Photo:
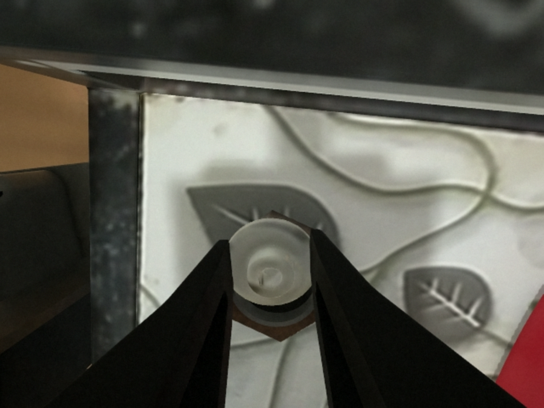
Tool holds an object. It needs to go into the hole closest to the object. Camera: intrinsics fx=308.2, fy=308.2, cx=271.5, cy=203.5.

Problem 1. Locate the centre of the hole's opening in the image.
(274, 284)

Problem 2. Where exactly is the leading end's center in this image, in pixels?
(270, 259)

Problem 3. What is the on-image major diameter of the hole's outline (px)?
84 px

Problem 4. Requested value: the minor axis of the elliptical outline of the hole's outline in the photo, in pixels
77 px

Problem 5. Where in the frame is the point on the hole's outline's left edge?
(233, 273)

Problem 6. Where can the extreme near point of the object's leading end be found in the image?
(281, 217)

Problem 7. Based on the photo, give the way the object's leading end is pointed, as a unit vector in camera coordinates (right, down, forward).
[0.01, -0.32, 0.95]

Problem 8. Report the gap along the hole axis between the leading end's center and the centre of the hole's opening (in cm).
1.18 cm

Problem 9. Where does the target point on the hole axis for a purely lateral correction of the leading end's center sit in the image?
(270, 300)

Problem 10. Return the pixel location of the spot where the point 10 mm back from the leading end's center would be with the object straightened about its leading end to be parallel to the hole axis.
(267, 272)

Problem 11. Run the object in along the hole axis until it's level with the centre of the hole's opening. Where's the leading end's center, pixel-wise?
(274, 247)

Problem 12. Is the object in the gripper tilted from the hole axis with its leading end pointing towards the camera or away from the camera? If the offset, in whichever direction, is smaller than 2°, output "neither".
towards

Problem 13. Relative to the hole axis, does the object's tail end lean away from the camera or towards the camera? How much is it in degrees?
away, 6°

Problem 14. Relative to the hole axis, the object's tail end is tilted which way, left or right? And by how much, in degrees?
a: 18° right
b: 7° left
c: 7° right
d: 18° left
c

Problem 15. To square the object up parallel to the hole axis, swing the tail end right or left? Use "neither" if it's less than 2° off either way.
left

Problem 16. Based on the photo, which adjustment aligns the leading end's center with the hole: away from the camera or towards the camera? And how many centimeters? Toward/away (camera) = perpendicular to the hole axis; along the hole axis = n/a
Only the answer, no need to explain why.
away, 1.39 cm
